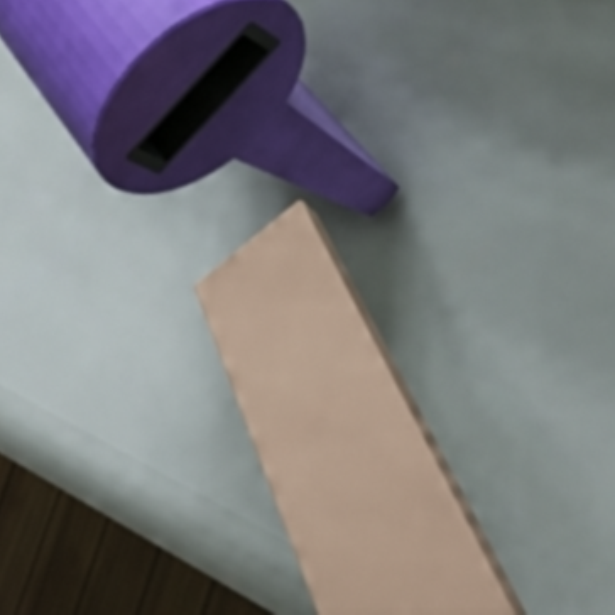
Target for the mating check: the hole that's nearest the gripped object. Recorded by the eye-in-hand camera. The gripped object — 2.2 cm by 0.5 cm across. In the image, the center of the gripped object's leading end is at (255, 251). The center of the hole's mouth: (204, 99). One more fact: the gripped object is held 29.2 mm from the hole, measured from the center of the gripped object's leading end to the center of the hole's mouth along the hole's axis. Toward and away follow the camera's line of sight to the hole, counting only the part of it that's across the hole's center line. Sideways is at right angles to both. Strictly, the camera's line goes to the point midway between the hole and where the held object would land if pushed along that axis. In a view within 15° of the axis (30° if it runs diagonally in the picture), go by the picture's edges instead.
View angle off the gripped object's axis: 43.4 degrees

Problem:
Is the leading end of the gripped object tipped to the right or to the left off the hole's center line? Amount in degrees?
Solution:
Right, 9.8 degrees

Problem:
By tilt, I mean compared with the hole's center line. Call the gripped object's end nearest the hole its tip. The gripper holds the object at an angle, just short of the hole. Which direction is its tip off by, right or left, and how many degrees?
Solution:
Right, 9.8 degrees
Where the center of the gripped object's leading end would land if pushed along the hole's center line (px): (154, 123)
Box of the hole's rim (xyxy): [137, 33, 269, 162]
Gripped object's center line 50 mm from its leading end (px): (375, 518)

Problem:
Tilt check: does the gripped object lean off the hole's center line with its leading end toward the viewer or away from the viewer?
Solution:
Away

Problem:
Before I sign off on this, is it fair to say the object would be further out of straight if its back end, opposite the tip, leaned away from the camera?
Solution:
No
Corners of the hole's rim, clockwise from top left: (243, 33), (269, 51), (166, 162), (137, 148)

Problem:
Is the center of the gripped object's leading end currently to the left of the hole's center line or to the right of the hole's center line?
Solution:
Left

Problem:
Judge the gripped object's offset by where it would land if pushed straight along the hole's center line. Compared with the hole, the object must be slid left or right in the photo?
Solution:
Right

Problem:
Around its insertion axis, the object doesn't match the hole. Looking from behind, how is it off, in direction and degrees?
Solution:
Clockwise by 4.1°
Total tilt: 23.0 degrees
